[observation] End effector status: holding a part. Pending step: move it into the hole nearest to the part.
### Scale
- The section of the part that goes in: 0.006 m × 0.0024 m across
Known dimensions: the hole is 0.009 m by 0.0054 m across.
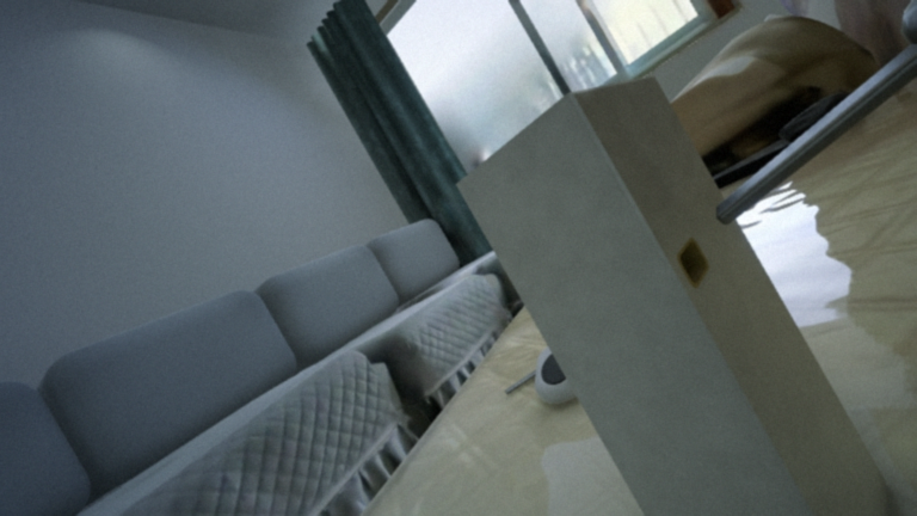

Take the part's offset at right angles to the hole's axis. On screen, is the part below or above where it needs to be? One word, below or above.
above
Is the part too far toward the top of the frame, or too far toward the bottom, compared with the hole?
Too far toward the top
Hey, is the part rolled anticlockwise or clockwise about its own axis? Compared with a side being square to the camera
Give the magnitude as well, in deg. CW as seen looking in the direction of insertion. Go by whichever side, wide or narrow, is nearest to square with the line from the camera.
15 deg anticlockwise
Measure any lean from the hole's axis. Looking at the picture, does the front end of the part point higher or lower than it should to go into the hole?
lower
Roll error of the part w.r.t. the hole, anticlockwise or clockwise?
Anticlockwise
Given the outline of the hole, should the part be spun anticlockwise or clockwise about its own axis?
Clockwise
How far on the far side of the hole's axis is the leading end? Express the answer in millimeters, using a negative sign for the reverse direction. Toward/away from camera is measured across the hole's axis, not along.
4
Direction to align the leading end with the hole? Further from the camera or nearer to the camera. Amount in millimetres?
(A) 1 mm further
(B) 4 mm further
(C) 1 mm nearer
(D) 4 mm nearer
D
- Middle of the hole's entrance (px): [693, 261]
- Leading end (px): [719, 217]
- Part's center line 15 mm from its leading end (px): [807, 146]
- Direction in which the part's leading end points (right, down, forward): [-0.47, 0.64, 0.61]
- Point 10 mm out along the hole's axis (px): [759, 240]
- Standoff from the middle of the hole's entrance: 5 mm
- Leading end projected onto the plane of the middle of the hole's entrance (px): [688, 229]
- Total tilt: 20 deg
